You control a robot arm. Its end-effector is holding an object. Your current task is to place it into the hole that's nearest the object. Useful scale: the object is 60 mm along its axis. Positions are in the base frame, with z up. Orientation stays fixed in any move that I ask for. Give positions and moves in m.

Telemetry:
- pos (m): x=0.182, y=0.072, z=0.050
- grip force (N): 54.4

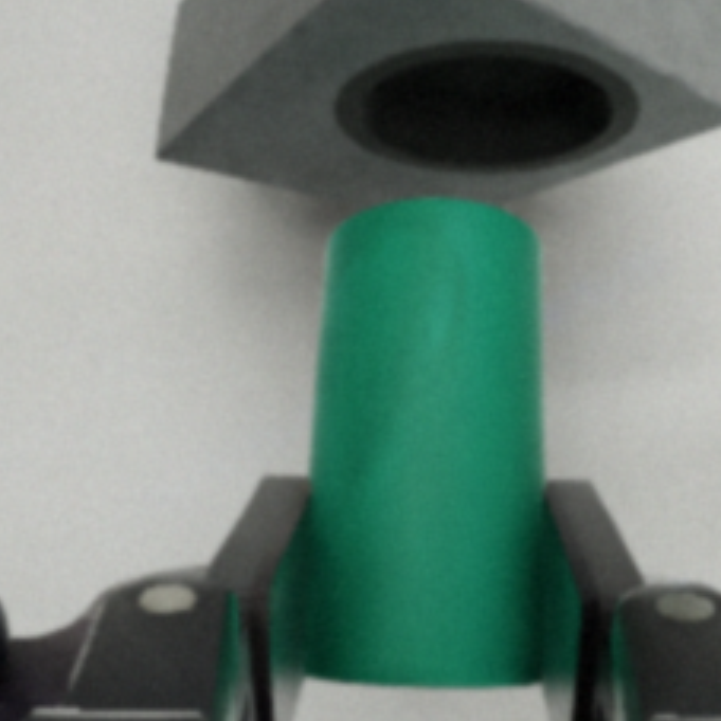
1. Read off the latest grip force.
54.4 N
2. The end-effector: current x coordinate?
0.182
